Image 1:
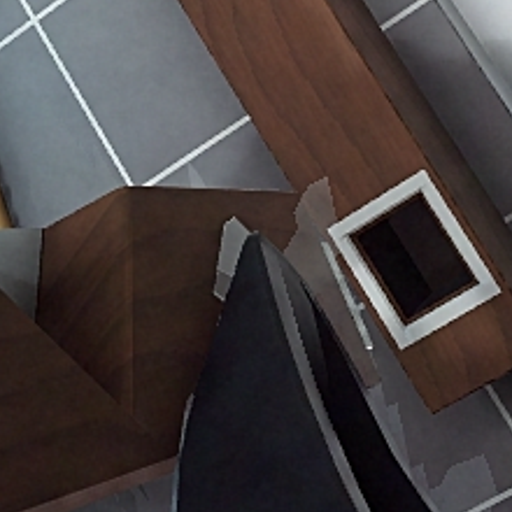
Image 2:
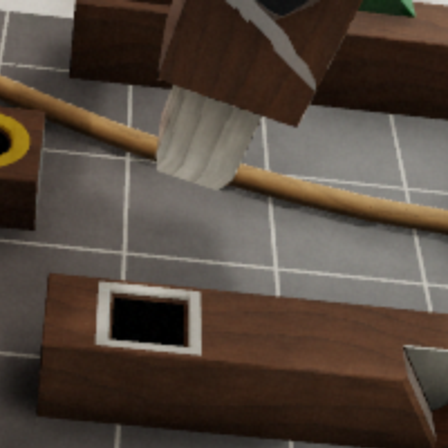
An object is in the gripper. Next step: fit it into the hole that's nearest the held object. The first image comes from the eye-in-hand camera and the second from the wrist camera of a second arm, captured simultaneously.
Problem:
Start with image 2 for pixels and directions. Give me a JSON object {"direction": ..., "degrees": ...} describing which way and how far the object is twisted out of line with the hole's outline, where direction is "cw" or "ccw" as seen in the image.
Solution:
{"direction": "cw", "degrees": 4.5}
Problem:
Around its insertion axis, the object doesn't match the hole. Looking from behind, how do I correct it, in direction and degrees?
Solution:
Counter-clockwise by 4.5°
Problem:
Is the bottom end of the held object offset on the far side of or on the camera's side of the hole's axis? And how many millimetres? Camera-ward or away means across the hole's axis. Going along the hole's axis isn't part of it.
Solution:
3.5 mm to the far side
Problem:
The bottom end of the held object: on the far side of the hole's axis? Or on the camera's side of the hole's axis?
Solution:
Far side
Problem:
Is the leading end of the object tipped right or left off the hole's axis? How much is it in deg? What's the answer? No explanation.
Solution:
10.7 degrees left
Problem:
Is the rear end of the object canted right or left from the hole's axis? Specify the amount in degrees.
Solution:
10.7 degrees right
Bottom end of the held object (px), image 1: (323, 310)
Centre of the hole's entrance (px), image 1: (412, 259)
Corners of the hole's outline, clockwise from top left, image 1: (349, 236), (420, 193), (477, 283), (404, 326)
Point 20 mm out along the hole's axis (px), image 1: (373, 295)
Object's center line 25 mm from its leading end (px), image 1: (224, 328)
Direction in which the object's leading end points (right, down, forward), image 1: [0.42, 0.16, 0.89]
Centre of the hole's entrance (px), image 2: (149, 317)
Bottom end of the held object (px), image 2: (188, 165)
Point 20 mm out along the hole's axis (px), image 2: (167, 220)
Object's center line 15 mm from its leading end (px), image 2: (227, 74)
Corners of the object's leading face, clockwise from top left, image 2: (158, 137), (222, 159), (220, 194), (153, 171)
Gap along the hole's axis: 27.7 mm
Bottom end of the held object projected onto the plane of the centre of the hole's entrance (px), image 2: (160, 305)
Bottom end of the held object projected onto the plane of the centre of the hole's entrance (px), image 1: (383, 258)
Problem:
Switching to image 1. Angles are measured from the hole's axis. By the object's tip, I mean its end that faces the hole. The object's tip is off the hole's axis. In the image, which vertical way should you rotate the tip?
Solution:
Up
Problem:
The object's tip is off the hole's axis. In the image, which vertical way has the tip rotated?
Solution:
Down
